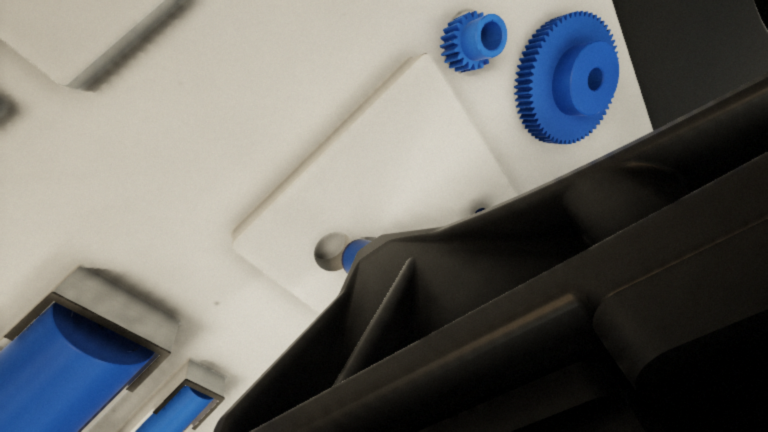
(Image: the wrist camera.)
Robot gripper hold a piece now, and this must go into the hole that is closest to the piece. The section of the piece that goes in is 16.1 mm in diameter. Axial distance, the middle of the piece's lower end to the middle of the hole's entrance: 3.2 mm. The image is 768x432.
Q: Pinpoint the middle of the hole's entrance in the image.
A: (334, 252)
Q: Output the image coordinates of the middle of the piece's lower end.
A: (359, 258)
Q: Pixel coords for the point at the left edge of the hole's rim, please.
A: (314, 255)
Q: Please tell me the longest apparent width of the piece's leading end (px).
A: 39 px
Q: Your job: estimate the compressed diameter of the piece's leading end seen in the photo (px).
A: 35 px
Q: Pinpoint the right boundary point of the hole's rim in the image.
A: (354, 249)
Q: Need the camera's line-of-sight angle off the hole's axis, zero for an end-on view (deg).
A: 26 deg
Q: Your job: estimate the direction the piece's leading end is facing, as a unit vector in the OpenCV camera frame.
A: [-0.47, -0.02, 0.88]
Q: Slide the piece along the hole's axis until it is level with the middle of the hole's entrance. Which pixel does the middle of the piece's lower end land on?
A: (356, 255)
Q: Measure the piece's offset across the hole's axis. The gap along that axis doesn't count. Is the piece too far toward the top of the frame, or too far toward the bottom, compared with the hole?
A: Too far toward the bottom
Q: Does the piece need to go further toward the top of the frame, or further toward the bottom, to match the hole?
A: Further toward the top
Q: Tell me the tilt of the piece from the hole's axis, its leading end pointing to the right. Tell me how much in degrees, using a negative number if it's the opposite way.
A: -6
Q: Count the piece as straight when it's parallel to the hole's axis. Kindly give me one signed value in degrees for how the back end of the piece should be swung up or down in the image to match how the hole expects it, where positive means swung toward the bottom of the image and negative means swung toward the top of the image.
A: +13°
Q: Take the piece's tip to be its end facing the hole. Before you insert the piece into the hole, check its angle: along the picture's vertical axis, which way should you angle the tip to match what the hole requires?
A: Up
